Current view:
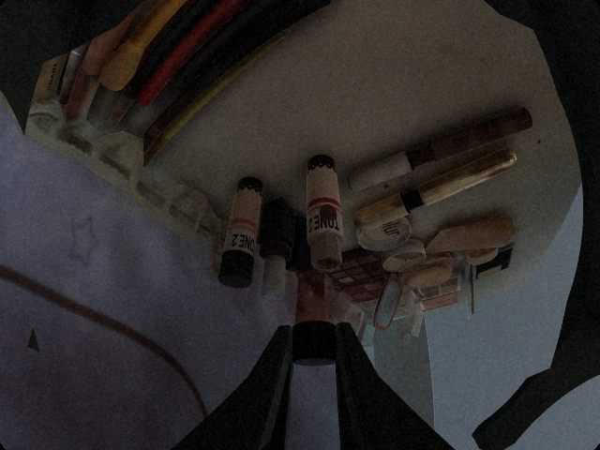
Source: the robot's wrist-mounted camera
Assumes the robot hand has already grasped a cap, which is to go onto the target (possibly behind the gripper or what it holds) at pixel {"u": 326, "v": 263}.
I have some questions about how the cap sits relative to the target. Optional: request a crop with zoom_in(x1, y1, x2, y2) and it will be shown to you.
zoom_in(270, 230, 420, 380)
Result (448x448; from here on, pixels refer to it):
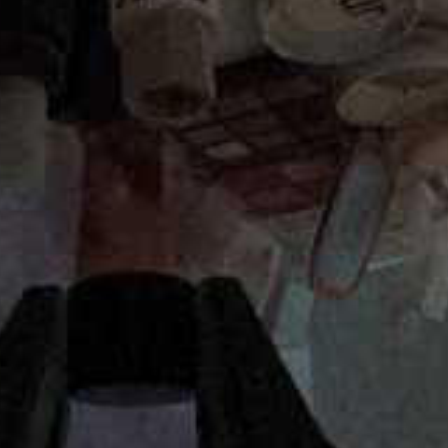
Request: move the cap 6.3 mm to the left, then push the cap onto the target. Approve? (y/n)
No. That move goes the wrong way. Swing the cap's back end 5.7 degrees away from the viewer, pivoting on its leading end. Shift the cap 6.3 mm to the right. Then slide it straight on.
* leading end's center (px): [132, 291]
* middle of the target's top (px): [169, 102]
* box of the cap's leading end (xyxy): [65, 269, 199, 310]
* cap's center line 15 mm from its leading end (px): [133, 389]
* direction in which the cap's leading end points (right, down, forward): [0.01, -0.75, 0.66]
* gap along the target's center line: 31.2 mm
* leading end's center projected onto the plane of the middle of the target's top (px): [130, 104]
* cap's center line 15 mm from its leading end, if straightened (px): [132, 391]
